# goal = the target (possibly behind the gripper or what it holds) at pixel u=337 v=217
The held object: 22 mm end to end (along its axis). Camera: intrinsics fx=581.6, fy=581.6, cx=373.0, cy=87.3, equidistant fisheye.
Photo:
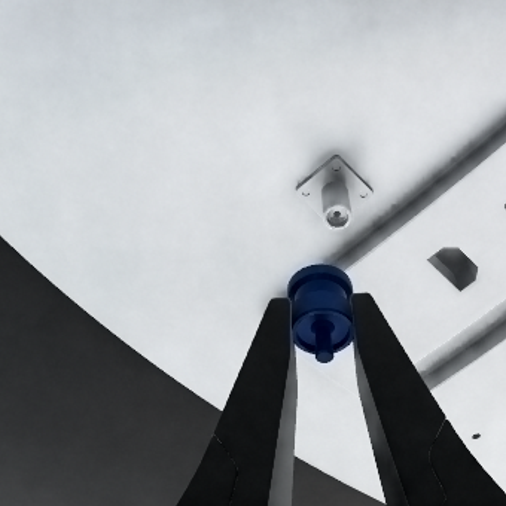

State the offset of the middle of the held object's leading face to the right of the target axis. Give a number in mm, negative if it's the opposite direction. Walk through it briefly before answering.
Leading end at (319, 288), target at (337, 217)
Gap along the axis ≈ 36.9 mm
Pushed straight on, it lands at (315, 209)
Its miss has a component of 21.3 px to the left
Scale that way ≈ 3.58 px/mm
Offset = 21.3 / 3.58 = 5.9 mm
Answer: -5.9
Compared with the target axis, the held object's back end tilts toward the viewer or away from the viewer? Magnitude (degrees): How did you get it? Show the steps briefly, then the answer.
Leading end at (319, 288)
20 mm back along its center line: (324, 350)
If it were straight, that would be at (323, 348)
The difference has a component of 1.9 px away from the viewer
At about 3.67 px/mm, that's 1.9 / 3.67 = 0.5 mm
Its back end leans asin(0.5 / 20) = 1° that way, so its leading end points toward the viewer
Answer: Away, 1°
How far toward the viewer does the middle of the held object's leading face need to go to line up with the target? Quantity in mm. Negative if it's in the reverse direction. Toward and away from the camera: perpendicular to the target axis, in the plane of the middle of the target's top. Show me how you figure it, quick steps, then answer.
Leading end at (319, 288), target at (337, 217)
Gap along the axis ≈ 36.9 mm
Pushed straight on, it lands at (315, 209)
Its miss has a component of 9.9 px toward the viewer
Scale that way ≈ 3.1 px/mm
Offset = 9.9 / 3.1 = 3.2 mm
Answer: -3.2
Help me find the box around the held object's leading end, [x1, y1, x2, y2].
[287, 262, 352, 313]
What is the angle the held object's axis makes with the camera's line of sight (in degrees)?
38°
